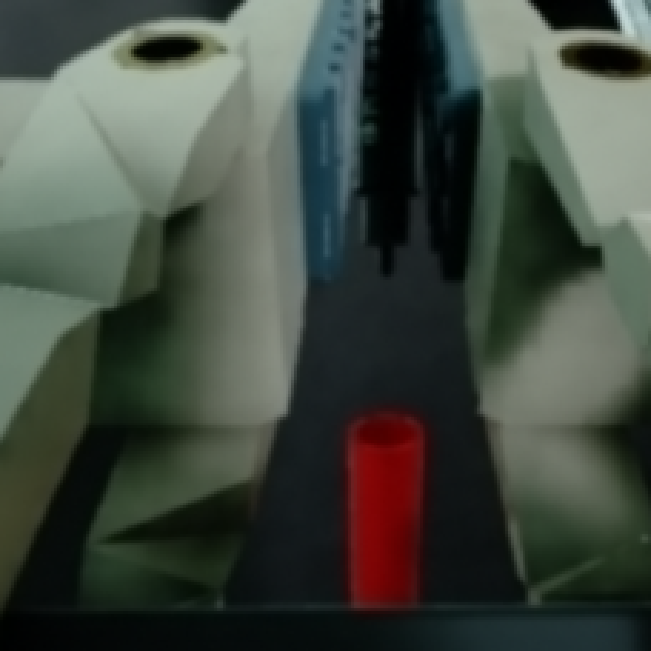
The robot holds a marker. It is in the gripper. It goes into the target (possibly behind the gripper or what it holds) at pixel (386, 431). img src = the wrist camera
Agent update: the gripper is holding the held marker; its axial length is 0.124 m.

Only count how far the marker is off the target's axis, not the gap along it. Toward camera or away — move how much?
2 mm toward the camera.
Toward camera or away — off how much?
2 mm away from the camera.
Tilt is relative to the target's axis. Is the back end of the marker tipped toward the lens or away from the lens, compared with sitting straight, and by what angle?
Away from the lens, 21°
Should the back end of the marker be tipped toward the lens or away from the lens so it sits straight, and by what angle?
Toward the lens, 21°
